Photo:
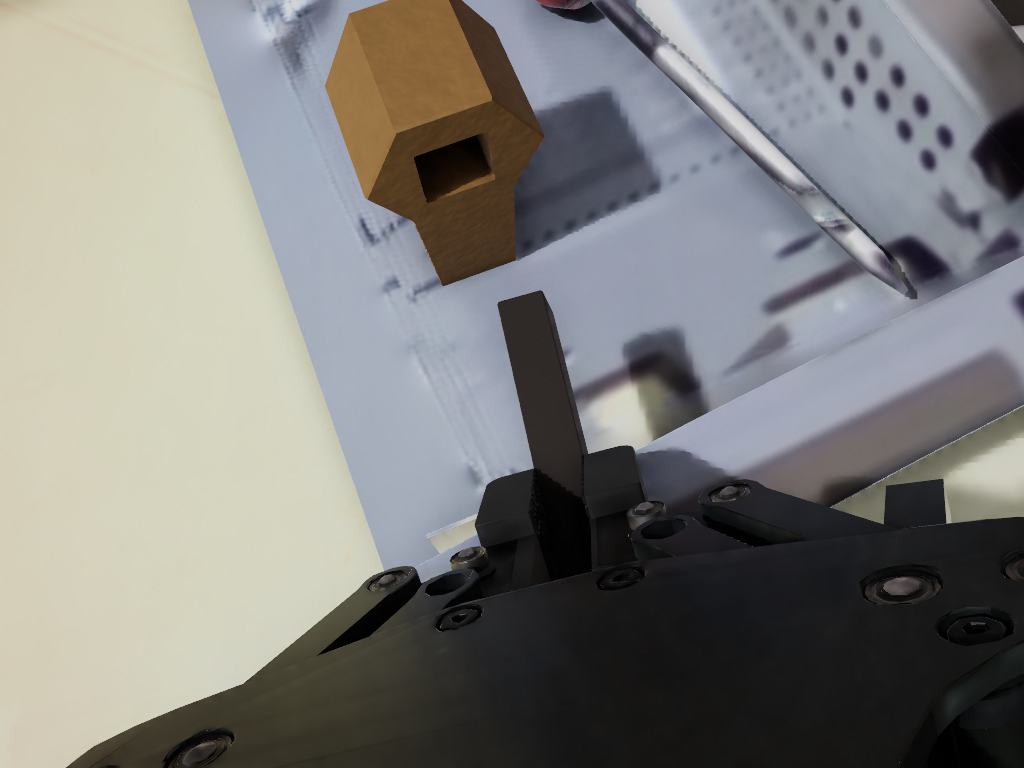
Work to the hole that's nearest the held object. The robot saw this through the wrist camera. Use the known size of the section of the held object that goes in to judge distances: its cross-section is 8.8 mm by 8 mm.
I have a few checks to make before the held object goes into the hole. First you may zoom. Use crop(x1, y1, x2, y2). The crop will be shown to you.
crop(280, 0, 820, 540)
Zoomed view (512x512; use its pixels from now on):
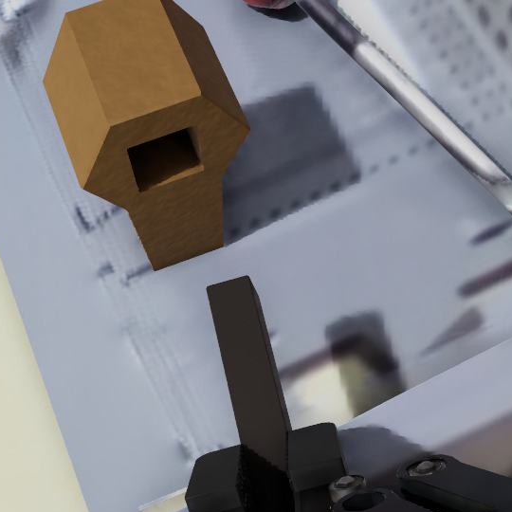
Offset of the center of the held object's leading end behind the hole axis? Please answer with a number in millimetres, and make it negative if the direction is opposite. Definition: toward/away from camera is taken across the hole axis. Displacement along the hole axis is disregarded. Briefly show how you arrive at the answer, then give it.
Leading end at (232, 290), hole at (167, 159)
Gap along the axis ≈ 28.7 mm
Pushed straight in, it lands at (179, 163)
Its miss has a component of 8.0 px away from the viewer
Scale that way ≈ 3.2 px/mm
Offset = 8.0 / 3.2 = 2.5 mm
Answer: 2.5
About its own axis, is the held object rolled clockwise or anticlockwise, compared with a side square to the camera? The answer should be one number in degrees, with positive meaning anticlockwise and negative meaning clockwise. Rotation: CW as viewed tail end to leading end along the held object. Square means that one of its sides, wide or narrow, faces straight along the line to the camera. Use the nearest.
8
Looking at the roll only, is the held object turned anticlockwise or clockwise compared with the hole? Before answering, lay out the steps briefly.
Across its leading end, its midline runs from (211, 296) to (253, 284)
Matched to the hole, that would run from (210, 295) to (254, 286)
So it's rolled about 10° anticlockwise
Answer: anticlockwise
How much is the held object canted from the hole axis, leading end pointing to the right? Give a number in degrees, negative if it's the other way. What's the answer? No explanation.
9
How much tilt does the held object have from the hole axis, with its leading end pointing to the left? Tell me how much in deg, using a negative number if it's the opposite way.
-9
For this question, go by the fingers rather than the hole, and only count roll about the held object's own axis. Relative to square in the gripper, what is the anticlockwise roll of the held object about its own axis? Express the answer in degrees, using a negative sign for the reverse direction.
1
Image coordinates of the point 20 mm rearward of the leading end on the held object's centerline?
(255, 395)
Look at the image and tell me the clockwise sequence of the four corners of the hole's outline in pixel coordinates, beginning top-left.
(126, 148), (196, 124), (204, 170), (139, 193)
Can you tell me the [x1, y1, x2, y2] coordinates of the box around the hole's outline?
[126, 124, 204, 193]
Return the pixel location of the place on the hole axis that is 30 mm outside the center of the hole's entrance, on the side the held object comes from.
(222, 295)
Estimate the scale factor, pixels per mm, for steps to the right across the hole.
5.4
